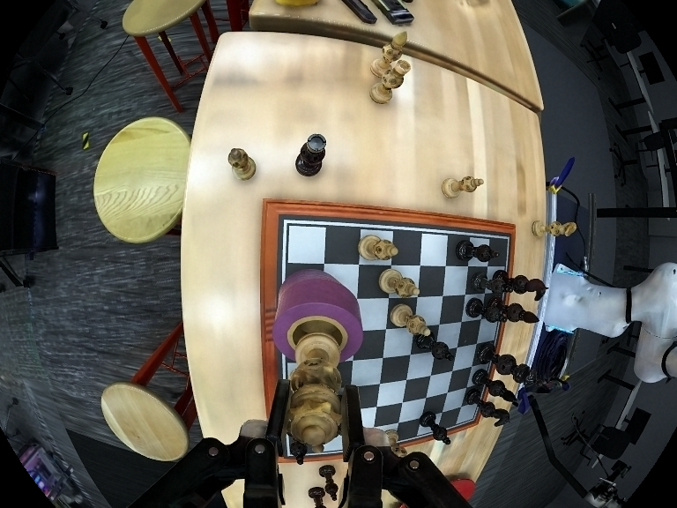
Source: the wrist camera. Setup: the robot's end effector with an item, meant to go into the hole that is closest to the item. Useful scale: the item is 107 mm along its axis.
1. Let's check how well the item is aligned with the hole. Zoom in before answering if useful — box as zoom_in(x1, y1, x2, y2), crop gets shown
zoom_in(150, 218, 440, 508)
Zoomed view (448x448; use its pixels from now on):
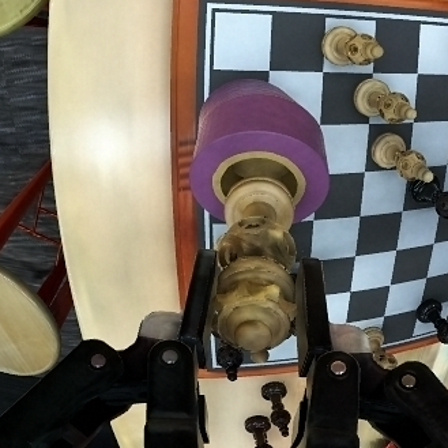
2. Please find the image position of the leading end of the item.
(259, 207)
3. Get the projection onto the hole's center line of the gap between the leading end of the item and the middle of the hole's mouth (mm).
10 mm
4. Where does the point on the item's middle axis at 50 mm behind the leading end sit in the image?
(260, 250)
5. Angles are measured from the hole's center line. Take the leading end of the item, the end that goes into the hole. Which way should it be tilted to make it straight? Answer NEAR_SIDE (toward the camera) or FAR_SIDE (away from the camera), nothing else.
NEAR_SIDE
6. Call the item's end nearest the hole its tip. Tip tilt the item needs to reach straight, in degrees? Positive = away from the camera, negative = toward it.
-28°
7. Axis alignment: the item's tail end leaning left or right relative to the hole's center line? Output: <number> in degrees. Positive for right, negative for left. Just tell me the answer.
+1
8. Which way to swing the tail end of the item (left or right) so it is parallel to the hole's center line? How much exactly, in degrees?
left, 1°
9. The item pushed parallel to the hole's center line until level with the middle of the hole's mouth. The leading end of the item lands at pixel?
(259, 193)
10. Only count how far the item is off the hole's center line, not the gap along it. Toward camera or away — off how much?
6 mm away from the camera.
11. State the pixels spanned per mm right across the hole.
1.9
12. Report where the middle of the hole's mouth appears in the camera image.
(259, 186)
